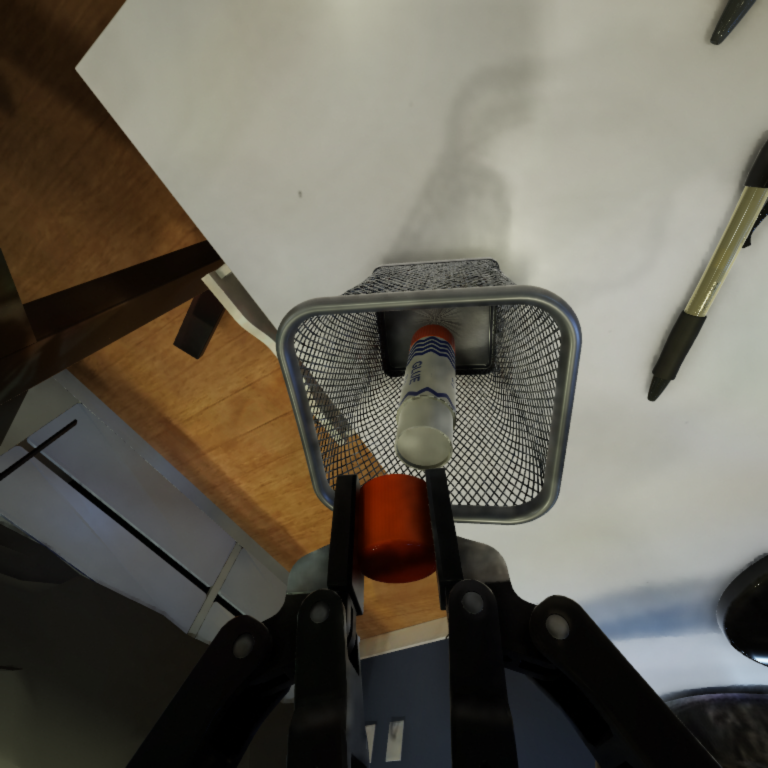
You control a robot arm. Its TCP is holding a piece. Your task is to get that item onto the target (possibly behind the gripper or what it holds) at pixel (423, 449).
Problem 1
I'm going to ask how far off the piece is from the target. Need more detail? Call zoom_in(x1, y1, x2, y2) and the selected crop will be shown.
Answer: zoom_in(310, 390, 510, 590)
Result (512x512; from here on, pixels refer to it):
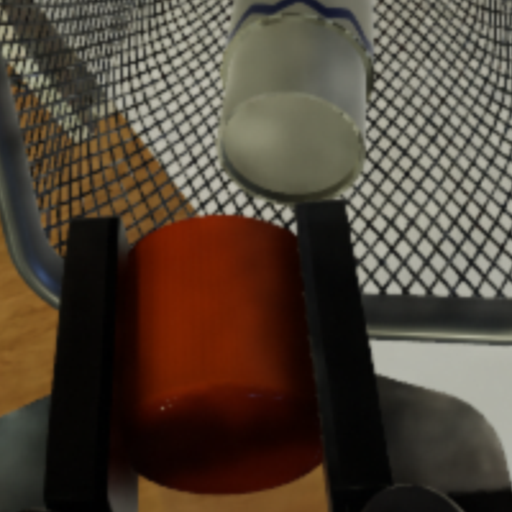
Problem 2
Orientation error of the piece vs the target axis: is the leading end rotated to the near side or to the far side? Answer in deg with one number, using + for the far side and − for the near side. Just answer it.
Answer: -8
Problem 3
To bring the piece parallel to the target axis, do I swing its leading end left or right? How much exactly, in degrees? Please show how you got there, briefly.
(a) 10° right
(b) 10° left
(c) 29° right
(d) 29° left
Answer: Leading end at [218, 274]
20 mm back along its center line: [225, 413]
If it were straight, that would be at [197, 398]
The difference has a component of 28.7 px right
At about 8.19 px/mm, that's 28.7 / 8.19 = 3.5 mm
Its tail end leans asin(3.5 / 20) = 10° that way, so its leading end points left
=> a
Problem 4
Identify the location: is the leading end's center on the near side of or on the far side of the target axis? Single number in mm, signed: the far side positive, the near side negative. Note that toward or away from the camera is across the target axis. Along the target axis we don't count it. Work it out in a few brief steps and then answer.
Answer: Leading end at [218, 274], target at [290, 151]
Gap along the axis ≈ 24.5 mm
Pushed straight on, it lands at [237, 157]
Its miss has a component of 14.1 px to the far side
Scale that way ≈ 4.85 px/mm
Offset = 14.1 / 4.85 = 2.9 mm
=> 2.9
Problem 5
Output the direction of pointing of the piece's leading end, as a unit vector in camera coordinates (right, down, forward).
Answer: [-0.02, -0.64, 0.77]
